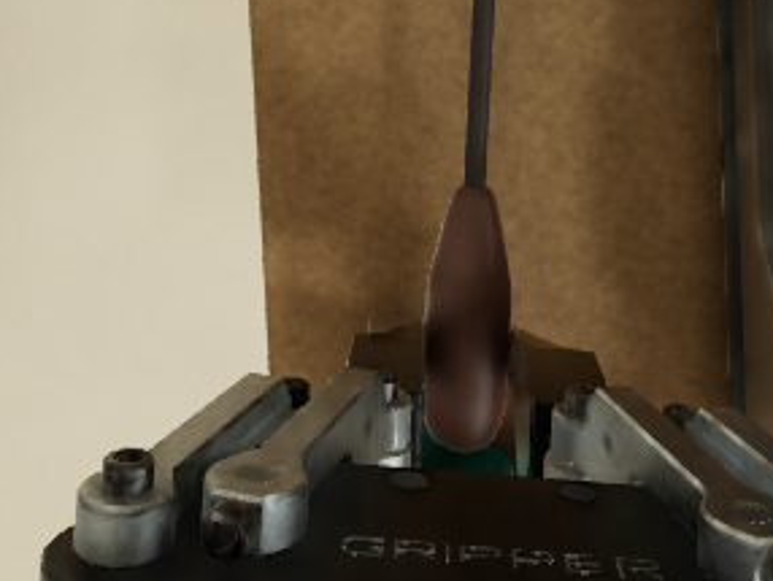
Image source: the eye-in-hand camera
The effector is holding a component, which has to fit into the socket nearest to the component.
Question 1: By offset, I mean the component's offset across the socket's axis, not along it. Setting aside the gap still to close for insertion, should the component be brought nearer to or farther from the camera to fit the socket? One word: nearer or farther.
nearer

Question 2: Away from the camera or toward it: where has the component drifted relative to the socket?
Away from it

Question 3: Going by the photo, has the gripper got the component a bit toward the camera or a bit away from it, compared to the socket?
A bit away from the camera, 6.1 mm.

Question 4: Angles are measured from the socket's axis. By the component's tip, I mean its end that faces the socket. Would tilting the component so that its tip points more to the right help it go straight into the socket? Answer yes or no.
no

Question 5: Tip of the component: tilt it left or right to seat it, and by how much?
Left by 5°
